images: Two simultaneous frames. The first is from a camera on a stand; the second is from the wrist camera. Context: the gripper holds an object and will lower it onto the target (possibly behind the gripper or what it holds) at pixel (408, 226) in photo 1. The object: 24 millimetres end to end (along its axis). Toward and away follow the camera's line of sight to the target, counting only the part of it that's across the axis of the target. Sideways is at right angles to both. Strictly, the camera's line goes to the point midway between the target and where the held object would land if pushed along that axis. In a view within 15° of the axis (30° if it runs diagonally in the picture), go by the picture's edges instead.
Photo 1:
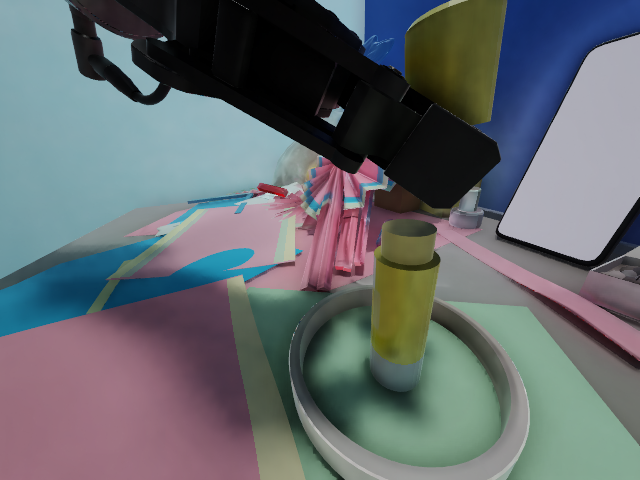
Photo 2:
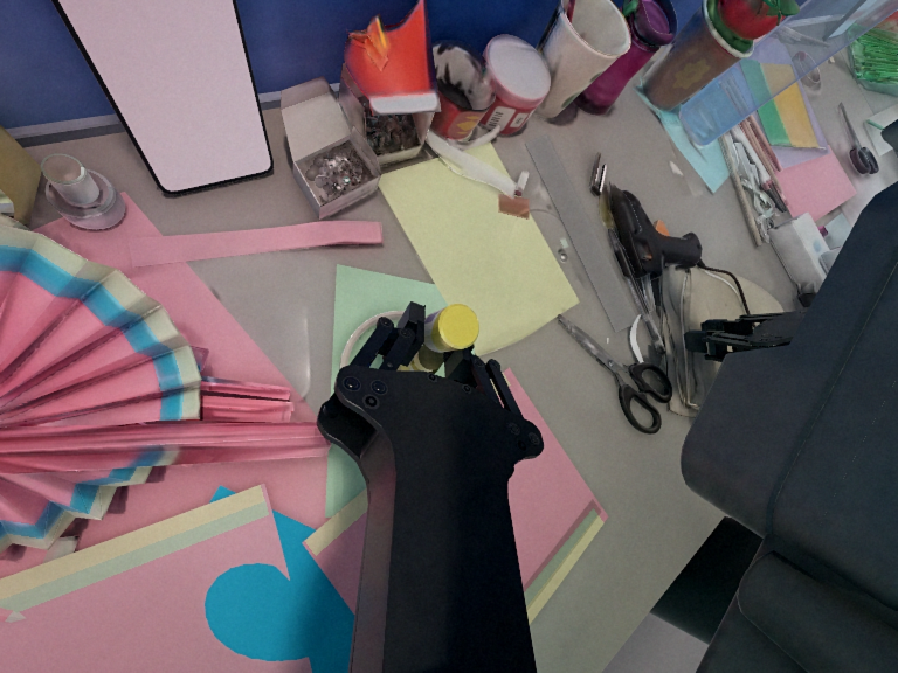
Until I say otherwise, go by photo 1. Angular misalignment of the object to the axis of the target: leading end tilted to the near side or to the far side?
Far side
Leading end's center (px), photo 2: (439, 332)
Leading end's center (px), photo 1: (444, 127)
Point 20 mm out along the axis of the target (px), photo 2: (443, 350)
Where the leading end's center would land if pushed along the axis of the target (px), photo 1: (431, 221)
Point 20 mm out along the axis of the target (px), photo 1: (415, 160)
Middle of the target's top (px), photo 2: (431, 356)
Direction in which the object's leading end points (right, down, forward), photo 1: [0.16, 0.89, 0.42]
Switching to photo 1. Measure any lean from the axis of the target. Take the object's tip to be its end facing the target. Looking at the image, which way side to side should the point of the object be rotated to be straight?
Left
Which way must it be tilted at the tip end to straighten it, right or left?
left
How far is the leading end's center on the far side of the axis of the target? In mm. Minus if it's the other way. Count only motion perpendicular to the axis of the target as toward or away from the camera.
7
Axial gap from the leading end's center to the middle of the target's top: 28 mm
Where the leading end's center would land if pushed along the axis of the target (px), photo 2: (422, 342)
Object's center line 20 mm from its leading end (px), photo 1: (450, 37)
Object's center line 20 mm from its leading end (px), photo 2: (456, 326)
